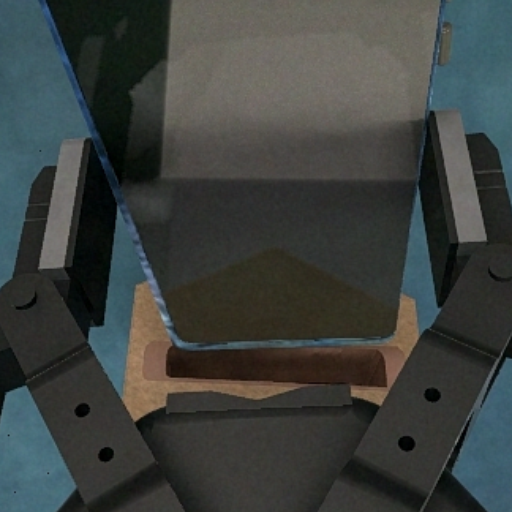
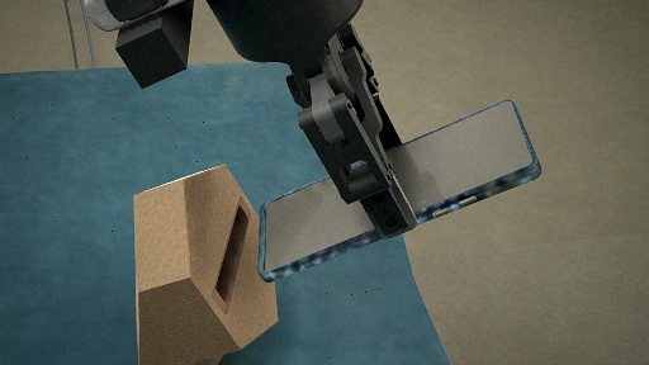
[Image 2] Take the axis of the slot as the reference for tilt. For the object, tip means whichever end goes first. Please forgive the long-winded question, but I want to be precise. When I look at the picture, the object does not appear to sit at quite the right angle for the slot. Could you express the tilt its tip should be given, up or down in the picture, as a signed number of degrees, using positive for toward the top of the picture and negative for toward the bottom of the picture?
+6°

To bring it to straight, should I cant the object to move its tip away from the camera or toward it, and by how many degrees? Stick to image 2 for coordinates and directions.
Tip away from the camera, 7°

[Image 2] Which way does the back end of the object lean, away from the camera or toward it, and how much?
Away from the camera, 7 degrees.
